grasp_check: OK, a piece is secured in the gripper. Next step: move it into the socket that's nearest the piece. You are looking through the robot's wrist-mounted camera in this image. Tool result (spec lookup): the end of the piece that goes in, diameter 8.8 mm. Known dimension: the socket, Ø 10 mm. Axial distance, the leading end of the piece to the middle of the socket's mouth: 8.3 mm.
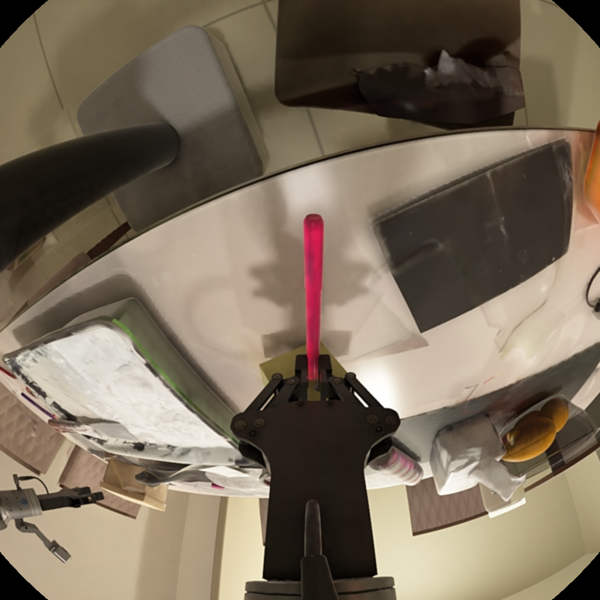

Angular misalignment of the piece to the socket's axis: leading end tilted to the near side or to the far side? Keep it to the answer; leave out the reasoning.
Far side

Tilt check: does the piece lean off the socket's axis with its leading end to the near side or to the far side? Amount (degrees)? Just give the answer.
3.8 degrees to the far side

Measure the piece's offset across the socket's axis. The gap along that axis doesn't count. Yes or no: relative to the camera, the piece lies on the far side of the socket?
Yes

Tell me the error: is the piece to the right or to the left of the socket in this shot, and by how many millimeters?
To the left, 6.4 millimeters

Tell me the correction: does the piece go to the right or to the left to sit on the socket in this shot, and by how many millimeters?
To the right, 6.4 millimeters

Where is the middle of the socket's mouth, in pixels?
(320, 386)

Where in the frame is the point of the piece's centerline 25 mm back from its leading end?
(313, 358)

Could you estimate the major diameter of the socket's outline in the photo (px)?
12

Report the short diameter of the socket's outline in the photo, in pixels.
10

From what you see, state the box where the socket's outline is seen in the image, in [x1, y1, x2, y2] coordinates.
[314, 381, 326, 391]

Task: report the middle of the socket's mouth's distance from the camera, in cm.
22.1 cm

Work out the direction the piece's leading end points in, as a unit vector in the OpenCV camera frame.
[0.03, 0.74, 0.67]

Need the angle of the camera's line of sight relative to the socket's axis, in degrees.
33.7

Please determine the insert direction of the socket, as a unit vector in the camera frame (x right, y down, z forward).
[0.03, 0.79, 0.62]

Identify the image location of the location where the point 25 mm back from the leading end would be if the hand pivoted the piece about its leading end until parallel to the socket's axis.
(313, 356)

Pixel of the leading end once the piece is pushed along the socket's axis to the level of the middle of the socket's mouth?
(312, 382)

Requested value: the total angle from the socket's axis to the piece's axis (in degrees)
3.8
